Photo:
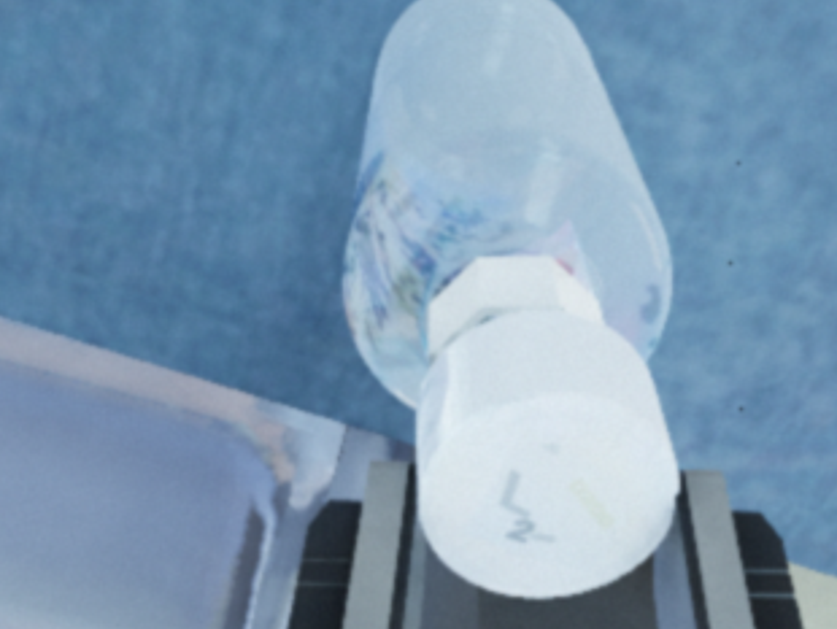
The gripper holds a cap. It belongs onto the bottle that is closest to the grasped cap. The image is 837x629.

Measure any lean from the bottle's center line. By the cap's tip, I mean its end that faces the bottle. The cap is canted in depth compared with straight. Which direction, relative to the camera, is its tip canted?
Toward the camera
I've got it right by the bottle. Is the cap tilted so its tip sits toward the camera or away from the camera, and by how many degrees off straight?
Tip toward the camera, 5°
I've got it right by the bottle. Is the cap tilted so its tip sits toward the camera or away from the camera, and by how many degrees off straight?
Tip toward the camera, 5°
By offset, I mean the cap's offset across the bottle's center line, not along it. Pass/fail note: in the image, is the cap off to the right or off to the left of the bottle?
Off to the right
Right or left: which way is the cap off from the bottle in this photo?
It's off to the right.
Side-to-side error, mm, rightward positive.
1.6 mm
